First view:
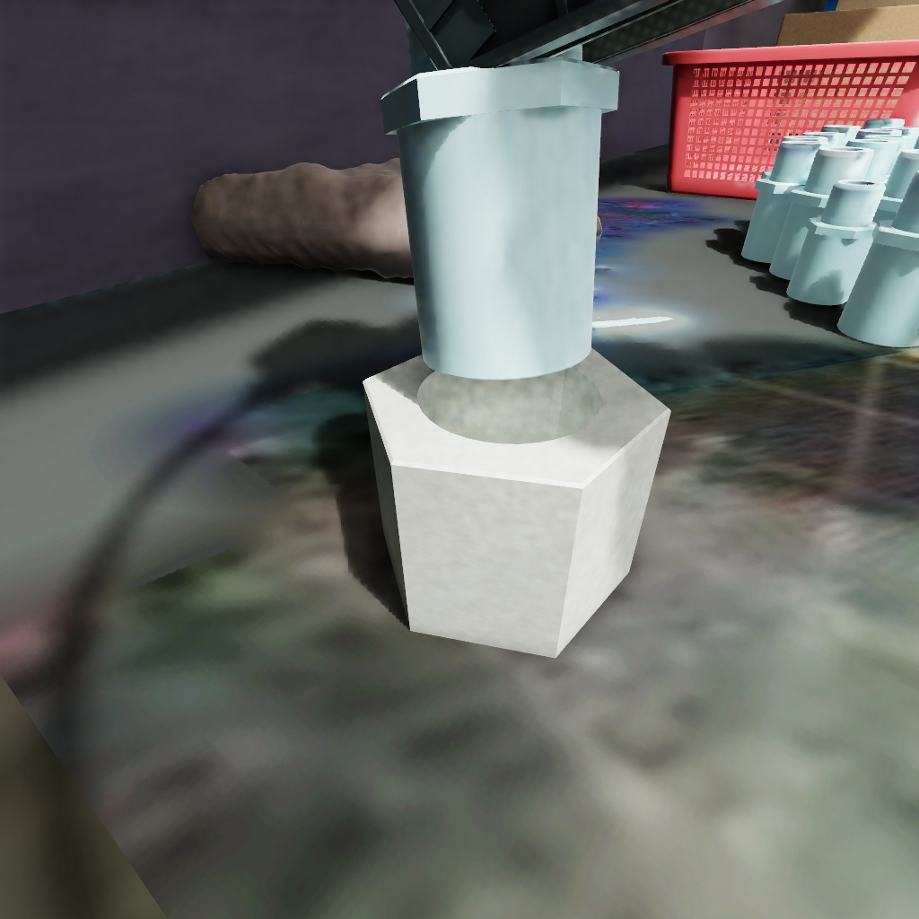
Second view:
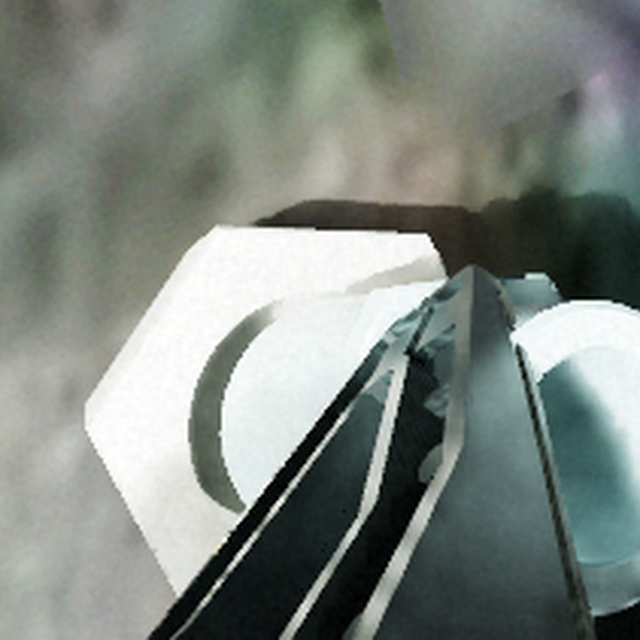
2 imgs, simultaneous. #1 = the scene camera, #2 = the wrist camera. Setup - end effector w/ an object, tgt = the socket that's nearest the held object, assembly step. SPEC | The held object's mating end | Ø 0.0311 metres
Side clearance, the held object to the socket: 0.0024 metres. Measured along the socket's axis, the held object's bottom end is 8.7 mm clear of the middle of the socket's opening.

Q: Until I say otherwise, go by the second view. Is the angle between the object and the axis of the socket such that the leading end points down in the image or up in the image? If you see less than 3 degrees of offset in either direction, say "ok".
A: ok
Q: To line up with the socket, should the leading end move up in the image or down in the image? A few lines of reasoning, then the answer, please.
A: Leading end at [337, 418], socket at [321, 419]
Gap along the axis ≈ 8.7 mm
Pushed straight in, it lands at [324, 413]
Its miss has a component of 5.6 px up in the image
Scale that way ≈ 7.33 px/mm
Offset = 5.6 / 7.33 = 0.8 mm
So: Down
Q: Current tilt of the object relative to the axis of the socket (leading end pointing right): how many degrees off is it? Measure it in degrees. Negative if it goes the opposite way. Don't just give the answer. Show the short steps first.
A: Leading end at [337, 418]
50 mm back along its center line: [534, 445]
If it were straight, that would be at [464, 462]
The difference has a component of 72.2 px right
At about 10.39 px/mm, that's 72.2 / 10.39 = 6.9 mm
Its back end leans asin(6.9 / 50) = 8° that way, so its leading end points left
So: -8
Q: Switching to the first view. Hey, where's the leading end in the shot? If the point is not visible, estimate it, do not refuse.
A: [505, 351]
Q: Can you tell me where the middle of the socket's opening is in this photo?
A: [508, 392]
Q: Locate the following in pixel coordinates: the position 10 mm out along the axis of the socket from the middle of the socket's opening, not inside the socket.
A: [510, 345]
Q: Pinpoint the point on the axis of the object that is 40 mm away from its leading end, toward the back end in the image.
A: [496, 93]
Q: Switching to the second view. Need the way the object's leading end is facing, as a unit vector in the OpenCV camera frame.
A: [-0.50, 0.17, 0.85]
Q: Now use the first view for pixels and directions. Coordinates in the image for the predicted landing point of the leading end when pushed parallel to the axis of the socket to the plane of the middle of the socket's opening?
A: [504, 392]
